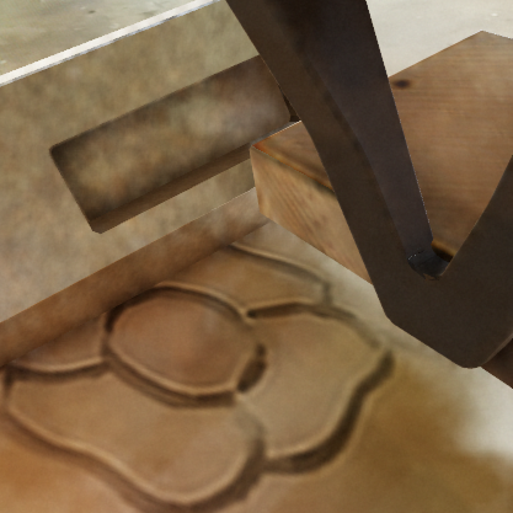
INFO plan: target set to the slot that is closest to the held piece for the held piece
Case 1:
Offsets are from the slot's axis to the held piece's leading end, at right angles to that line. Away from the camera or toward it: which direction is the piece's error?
Away from the camera.
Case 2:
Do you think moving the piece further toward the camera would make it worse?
No
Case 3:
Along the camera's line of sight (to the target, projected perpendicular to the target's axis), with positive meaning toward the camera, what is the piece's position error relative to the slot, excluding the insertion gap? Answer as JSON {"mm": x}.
{"mm": -28.5}
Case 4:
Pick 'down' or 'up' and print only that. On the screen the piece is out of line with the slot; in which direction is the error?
up
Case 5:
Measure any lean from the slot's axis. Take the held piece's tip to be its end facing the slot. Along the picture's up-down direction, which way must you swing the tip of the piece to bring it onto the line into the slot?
Downward
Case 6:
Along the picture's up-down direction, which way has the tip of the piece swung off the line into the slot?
Upward
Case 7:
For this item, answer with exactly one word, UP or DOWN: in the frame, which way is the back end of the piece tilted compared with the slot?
DOWN
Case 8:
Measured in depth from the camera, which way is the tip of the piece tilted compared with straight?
Toward the camera
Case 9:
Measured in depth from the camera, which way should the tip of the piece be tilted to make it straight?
Away from the camera
